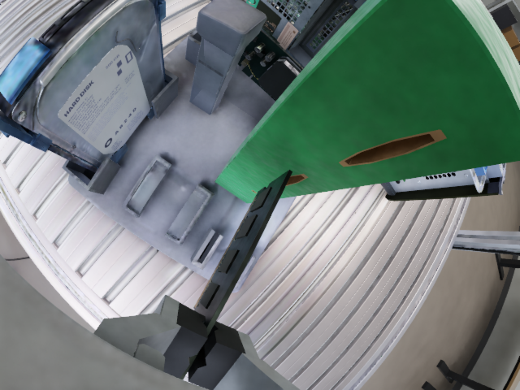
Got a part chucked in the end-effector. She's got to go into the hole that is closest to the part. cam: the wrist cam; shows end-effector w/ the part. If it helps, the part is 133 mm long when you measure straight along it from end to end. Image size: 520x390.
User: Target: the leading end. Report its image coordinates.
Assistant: (273, 182)

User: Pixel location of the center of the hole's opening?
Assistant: (288, 181)

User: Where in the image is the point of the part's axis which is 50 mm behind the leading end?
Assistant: (215, 290)

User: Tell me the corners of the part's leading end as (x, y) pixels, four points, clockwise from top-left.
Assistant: (258, 190), (289, 169), (292, 171), (261, 192)

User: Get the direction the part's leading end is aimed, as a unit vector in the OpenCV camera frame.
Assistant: [0.44, -0.80, 0.42]

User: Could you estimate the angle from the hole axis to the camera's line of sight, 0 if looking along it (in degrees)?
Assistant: 72°

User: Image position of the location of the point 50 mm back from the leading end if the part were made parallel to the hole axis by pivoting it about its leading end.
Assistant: (209, 284)

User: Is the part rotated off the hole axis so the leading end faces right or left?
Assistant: left

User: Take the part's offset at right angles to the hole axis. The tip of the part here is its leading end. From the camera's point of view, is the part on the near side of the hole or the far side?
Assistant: The near side.

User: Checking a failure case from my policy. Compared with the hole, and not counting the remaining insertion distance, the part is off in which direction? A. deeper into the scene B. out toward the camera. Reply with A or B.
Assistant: B

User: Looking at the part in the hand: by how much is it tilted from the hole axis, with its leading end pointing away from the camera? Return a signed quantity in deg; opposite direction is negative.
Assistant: 13

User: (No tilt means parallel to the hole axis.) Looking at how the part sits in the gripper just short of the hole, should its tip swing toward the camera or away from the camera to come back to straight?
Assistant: Its tip should swing 13° toward the camera.
